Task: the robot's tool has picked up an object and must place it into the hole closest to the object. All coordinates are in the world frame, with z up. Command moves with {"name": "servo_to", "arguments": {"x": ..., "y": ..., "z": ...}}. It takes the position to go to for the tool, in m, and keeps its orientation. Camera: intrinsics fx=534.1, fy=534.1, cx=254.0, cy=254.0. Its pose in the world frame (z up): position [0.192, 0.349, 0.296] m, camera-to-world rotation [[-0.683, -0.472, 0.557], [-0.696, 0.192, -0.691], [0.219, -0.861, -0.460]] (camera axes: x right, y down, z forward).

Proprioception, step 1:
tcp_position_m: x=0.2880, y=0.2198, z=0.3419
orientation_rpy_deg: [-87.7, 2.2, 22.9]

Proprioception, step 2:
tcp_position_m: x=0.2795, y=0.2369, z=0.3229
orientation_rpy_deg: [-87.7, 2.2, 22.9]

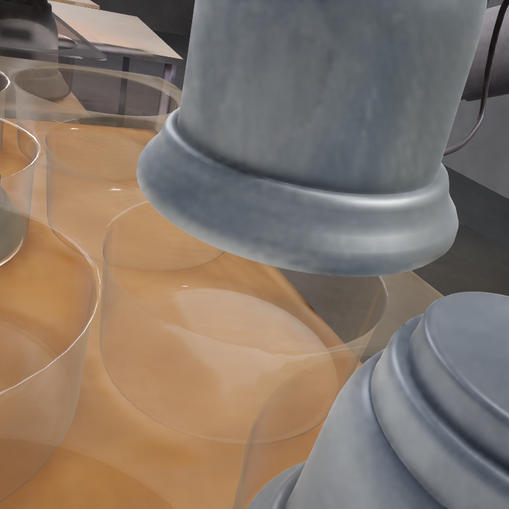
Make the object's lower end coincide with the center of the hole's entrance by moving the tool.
{"name": "servo_to", "arguments": {"x": 0.2992, "y": 0.2269, "z": 0.2871}}
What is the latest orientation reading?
[-87.7, 2.2, 22.9]
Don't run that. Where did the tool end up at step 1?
x=0.2880, y=0.2198, z=0.3419
